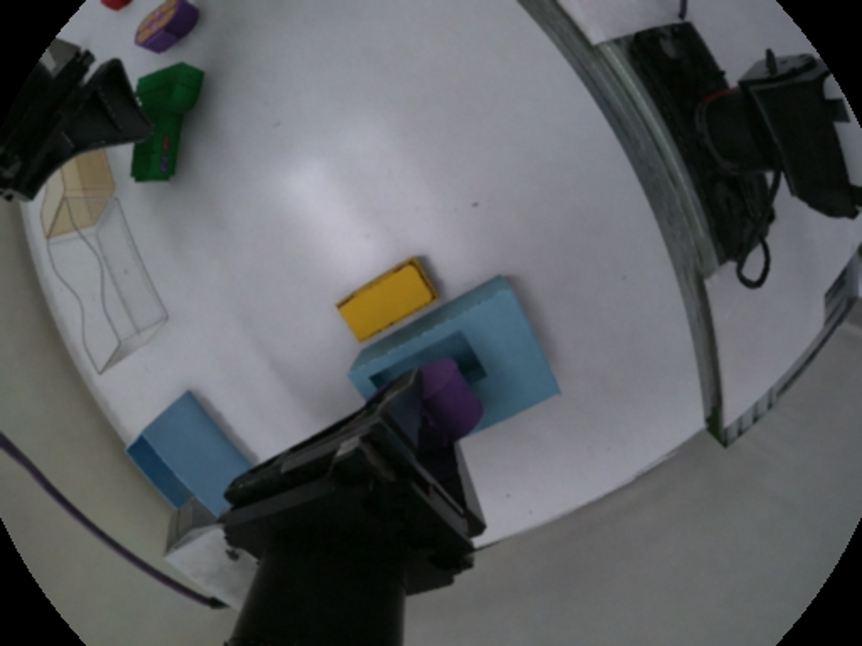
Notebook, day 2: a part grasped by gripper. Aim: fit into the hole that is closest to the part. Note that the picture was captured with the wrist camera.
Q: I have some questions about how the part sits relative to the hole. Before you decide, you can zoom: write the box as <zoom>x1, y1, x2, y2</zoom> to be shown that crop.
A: <zoom>290, 260, 530, 500</zoom>
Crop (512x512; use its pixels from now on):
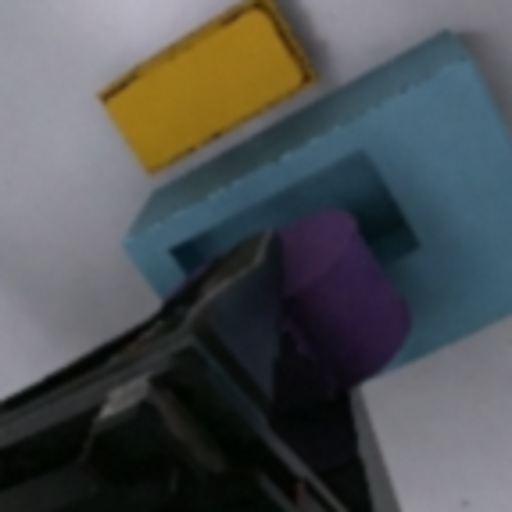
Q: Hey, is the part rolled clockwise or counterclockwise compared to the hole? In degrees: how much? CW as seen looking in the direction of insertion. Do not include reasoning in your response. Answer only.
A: 0 degrees
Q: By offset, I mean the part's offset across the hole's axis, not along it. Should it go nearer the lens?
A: Yes
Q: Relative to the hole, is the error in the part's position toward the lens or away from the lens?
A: Away from the lens
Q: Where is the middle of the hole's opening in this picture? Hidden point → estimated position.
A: (293, 249)
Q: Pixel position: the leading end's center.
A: (291, 276)
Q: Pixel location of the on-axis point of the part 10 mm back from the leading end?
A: (286, 297)
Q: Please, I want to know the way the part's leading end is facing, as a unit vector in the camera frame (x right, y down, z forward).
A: [0.15, -0.40, 0.90]
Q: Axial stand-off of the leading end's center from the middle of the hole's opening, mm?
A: 5 mm
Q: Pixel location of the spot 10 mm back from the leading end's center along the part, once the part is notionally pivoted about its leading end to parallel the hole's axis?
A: (289, 294)
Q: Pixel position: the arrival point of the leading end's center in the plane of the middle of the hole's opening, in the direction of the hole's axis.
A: (293, 268)
